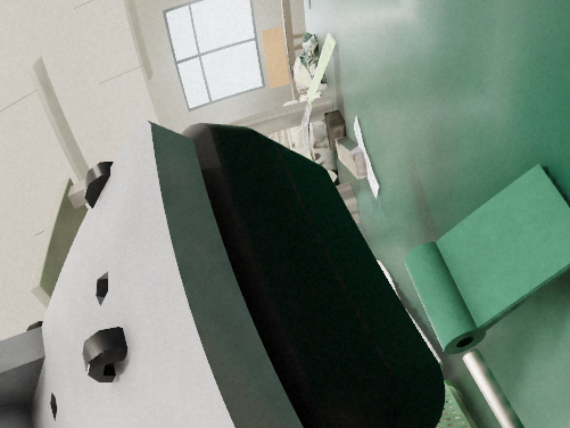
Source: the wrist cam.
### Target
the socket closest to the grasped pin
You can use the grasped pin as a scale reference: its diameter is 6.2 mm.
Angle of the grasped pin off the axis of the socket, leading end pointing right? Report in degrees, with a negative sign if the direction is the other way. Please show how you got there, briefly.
Leading end at (469, 352)
20 mm back along its center line: (500, 405)
If it were straight, that would be at (496, 405)
The difference has a component of 3.9 px right
At about 3.1 px/mm, that's 3.9 / 3.1 = 1.3 mm
Its tail end leans asin(1.3 / 20) = 4° that way, so its leading end points left
Answer: -4

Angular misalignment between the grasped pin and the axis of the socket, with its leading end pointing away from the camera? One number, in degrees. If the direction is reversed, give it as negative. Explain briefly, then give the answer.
Leading end at (469, 352)
20 mm back along its center line: (500, 405)
If it were straight, that would be at (496, 405)
The difference has a component of 2.4 px farther from the camera
At about 0.64 px/mm, that's 2.4 / 0.64 = 3.8 mm
Its tail end leans asin(3.8 / 20) = 11° that way, so its leading end points closer to the camera
Answer: -11

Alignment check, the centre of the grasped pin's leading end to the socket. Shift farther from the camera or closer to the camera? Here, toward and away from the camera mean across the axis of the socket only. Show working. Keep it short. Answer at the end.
Leading end at (469, 352), socket at (465, 342)
Gap along the axis ≈ 6.3 mm
Pushed straight in, it lands at (461, 336)
Its miss has a component of 6.5 px closer to the camera
Scale that way ≈ 1.06 px/mm
Offset = 6.5 / 1.06 = 6.1 mm
Answer: farther

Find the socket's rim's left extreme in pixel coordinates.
(456, 346)

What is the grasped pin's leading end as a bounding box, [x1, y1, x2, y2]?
[461, 347, 477, 357]

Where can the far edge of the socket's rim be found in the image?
(466, 345)

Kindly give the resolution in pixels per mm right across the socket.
2.9

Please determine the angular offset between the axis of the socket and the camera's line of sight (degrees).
69

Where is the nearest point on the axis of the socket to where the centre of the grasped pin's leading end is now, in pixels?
(472, 357)

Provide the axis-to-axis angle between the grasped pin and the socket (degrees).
11
